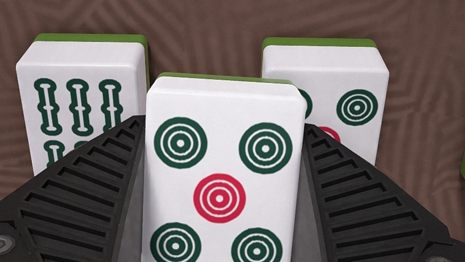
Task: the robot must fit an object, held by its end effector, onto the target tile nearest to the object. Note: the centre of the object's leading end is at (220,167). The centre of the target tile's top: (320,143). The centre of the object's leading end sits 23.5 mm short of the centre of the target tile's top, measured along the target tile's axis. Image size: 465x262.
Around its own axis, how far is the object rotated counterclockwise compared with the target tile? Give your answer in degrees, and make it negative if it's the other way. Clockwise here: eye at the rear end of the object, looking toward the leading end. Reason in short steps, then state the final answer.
Across its leading end, its midline runs from (154,162) to (287,171)
Matched to the target tile, that would run from (154,165) to (287,168)
So it's rolled about 3° clockwise
=> -3
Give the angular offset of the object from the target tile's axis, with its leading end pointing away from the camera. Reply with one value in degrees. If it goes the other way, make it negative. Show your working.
Leading end at (220,167)
20 mm back along its center line: (220,191)
If it were straight, that would be at (218,211)
The difference has a component of 18.2 px closer to the camera
At about 3.43 px/mm, that's 18.2 / 3.43 = 5.3 mm
Its rear end leans asin(5.3 / 20) = 15° that way, so its leading end points farther from the camera
=> 15
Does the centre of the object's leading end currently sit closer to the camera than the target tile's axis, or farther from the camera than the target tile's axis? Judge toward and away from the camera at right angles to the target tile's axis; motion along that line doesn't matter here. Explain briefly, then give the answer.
Leading end at (220,167), target tile at (320,143)
Gap along the axis ≈ 23.5 mm
Pushed straight on, it lands at (222,124)
Its miss has a component of 27.9 px closer to the camera
Scale that way ≈ 2.87 px/mm
Offset = 27.9 / 2.87 = 9.7 mm
=> closer
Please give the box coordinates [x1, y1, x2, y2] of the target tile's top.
[257, 67, 391, 211]
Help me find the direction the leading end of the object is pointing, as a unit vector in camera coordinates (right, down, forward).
[0.02, -0.26, 0.97]
